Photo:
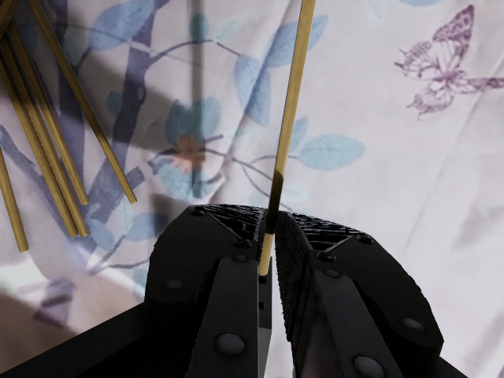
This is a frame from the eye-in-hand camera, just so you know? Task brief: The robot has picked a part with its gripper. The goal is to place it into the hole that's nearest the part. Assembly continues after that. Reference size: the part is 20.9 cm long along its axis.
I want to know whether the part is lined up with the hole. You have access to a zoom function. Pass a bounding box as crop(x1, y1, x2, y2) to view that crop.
crop(220, 220, 320, 320)
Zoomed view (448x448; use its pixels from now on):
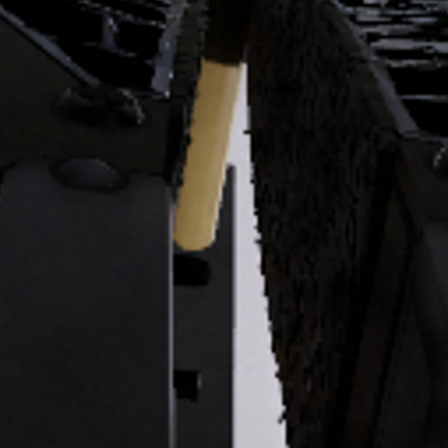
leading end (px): (189, 241)
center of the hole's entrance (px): (185, 270)
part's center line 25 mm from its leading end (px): (224, 41)
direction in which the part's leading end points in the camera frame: [-0.15, 0.97, 0.21]
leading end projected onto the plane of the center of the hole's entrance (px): (183, 287)
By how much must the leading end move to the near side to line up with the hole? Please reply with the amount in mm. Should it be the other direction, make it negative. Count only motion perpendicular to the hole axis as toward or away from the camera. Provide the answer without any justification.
-3
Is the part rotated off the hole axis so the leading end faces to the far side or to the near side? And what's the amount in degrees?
near side, 6°
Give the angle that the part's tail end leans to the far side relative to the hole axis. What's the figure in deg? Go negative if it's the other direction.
6
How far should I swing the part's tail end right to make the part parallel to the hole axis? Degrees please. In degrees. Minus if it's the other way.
-1
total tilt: 6°
